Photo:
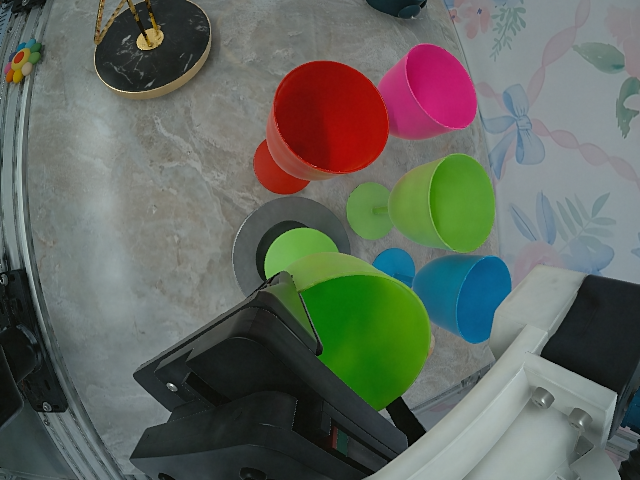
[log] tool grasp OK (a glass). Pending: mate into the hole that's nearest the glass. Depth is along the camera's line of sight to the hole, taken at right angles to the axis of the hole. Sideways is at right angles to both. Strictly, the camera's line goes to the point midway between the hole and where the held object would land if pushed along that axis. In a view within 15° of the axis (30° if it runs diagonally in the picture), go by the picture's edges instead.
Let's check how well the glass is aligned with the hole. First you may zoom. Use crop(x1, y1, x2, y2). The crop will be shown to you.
crop(210, 170, 490, 450)
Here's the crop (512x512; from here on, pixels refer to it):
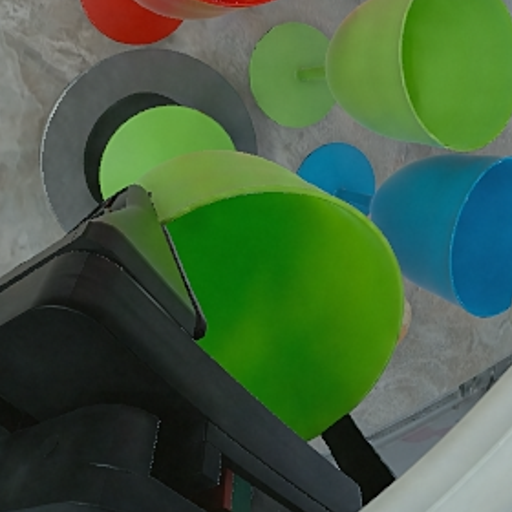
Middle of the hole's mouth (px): [154, 161]
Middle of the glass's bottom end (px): [170, 175]
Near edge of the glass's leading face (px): [107, 144]
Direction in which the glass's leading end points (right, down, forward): [-0.18, -0.17, 0.97]
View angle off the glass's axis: 16°

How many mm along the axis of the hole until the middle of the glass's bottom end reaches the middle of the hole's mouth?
Hard to tell from nearly end-on: about 12 to 44 mm. A look from the side would settle it.
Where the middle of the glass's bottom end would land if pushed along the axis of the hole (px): [160, 170]
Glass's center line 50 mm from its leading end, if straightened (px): [199, 189]

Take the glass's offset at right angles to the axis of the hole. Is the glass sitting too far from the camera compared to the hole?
Yes

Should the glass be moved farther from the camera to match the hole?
No

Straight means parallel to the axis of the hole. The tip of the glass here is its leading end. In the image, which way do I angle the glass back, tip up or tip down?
Tip down

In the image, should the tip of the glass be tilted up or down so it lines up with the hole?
down

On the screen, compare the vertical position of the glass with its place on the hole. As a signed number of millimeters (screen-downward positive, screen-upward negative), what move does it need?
-3.0 mm

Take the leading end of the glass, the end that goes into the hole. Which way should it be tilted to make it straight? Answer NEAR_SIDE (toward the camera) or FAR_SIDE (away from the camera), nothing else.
NEAR_SIDE

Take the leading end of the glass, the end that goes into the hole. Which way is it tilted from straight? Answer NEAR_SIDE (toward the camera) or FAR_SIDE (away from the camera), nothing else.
FAR_SIDE
